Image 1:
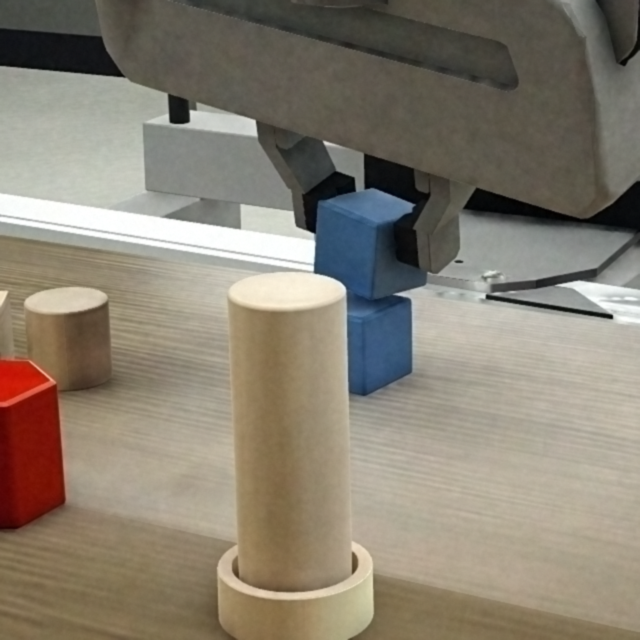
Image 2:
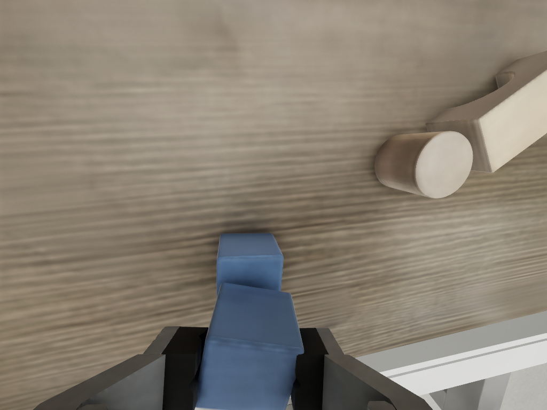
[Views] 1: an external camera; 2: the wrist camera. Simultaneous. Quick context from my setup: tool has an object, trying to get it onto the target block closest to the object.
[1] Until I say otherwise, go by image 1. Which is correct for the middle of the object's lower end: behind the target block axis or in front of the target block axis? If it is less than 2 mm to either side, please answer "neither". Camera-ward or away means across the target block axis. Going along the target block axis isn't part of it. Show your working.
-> Image 1: leading end at [369, 280], target block at [354, 300]
Image 2: leading end at [250, 314], target block at [250, 288]
Let g be the gap along the axis, d the offset away from image 1's camera, and s the offset to the right in image 1
s ≈ 5.3 mm
In image 1 it looks 6.8 mm out along the axis: 0.95 g + 0.31 d = 6.8
In image 2 it looks 10.2 mm out along the axis: 0.59 g + 0.71 d + 0.39 s = 10.2
Solving: g = 4.7 mm, d = 7.6 mm
So: behind
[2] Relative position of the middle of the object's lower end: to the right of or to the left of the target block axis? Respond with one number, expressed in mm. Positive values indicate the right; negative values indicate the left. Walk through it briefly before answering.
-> Leading end at [369, 280], target block at [354, 300]
Gap along the axis ≈ 4.7 mm
Pushed straight on, it lands at [369, 293]
Its miss has a component of 15.4 px to the right
Scale that way ≈ 2.9 px/mm
Offset = 15.4 / 2.9 = 5.3 mm
So: 5.3
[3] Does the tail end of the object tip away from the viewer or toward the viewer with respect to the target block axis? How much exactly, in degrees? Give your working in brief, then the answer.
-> If it were straight, the object would be seen about 73° from end-on
It's seen about 70° from end-on
Its tail end leans 73 - 70 = 3° toward the viewer, so its leading end points away from the viewer
So: 3° toward
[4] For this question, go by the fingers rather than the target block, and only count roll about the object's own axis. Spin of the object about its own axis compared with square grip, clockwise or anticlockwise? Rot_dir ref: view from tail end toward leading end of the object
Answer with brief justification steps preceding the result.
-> Across its leading end, its midline runs from [339, 267] to [400, 294]
Square in the fingers, that would run from [335, 268] to [404, 292]
So it's rolled about 9° clockwise
So: clockwise
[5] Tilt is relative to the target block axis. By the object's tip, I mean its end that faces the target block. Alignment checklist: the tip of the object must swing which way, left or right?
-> right
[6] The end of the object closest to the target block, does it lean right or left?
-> It leans left.
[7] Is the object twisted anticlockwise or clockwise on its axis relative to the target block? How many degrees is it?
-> 9° clockwise
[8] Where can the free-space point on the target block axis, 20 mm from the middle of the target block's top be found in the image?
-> [353, 244]
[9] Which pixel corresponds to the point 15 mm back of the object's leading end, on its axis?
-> [373, 240]
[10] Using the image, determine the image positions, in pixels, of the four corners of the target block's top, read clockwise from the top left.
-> [295, 304], [346, 283], [413, 296], [363, 319]
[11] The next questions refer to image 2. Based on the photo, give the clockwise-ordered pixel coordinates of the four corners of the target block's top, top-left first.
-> [215, 258], [284, 256], [280, 313], [216, 319]
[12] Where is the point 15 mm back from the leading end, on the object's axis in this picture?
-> [248, 345]
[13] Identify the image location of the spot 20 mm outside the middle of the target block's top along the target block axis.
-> [254, 323]
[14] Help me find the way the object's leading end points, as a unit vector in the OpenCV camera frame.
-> [-0.05, -0.27, 0.96]
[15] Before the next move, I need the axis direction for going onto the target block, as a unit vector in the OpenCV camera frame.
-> [-0.18, -0.26, 0.95]
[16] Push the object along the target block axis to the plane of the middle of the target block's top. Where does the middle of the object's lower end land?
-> [249, 306]
